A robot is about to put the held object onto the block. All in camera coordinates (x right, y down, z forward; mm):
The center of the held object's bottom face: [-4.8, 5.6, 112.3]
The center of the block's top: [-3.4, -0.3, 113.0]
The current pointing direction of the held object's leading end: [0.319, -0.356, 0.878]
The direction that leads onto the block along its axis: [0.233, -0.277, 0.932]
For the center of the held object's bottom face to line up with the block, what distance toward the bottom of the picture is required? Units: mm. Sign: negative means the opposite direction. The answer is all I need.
-5.5
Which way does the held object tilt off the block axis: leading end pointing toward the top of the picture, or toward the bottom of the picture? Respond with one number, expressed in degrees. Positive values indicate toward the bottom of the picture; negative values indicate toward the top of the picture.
-5.2
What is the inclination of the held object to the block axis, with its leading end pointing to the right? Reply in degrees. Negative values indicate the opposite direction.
+5.2
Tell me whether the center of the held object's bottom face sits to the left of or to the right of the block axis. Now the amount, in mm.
0.7 mm left
